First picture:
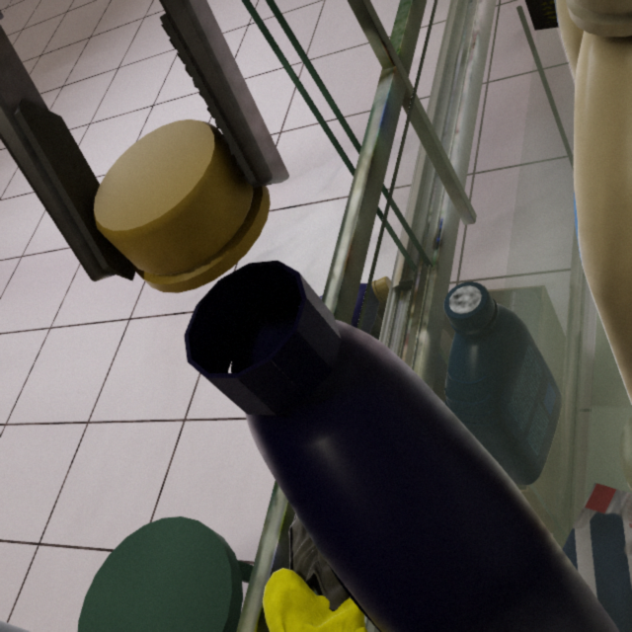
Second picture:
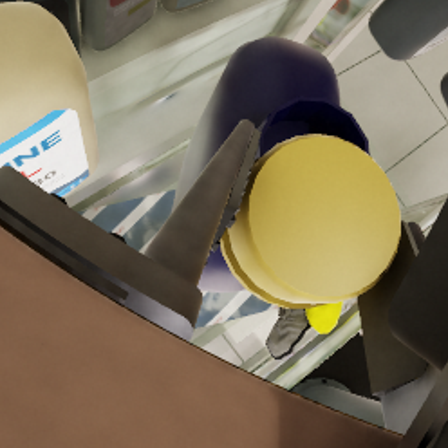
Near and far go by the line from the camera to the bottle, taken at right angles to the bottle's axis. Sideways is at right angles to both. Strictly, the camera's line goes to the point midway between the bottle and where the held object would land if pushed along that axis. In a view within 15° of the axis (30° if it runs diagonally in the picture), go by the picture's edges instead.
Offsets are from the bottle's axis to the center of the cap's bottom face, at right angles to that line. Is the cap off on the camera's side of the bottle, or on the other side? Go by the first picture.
the other side
